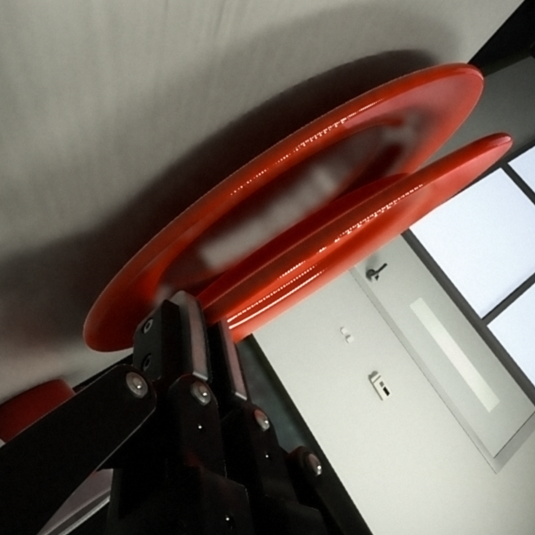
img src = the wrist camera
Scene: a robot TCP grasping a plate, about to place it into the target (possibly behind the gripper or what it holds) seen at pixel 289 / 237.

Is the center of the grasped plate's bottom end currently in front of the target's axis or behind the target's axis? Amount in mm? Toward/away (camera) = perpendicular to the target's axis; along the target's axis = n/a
Can't tell exactly from this view: probably between 5.0 mm in front and 10.0 mm behind. I'd look again from closer, or from another side.
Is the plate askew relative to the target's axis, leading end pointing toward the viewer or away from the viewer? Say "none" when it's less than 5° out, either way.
none
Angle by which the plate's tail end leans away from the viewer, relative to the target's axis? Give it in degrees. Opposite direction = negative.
0
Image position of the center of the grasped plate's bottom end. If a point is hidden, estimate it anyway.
(286, 259)
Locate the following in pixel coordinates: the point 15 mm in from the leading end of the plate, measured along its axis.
(300, 279)
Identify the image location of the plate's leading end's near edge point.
(268, 239)
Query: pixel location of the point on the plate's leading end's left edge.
(175, 333)
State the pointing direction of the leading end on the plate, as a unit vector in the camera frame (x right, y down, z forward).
[-0.53, -0.81, 0.26]
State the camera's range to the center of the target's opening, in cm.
26.0 cm
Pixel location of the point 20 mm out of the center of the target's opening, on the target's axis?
(308, 263)
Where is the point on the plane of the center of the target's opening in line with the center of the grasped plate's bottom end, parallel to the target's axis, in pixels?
(277, 245)
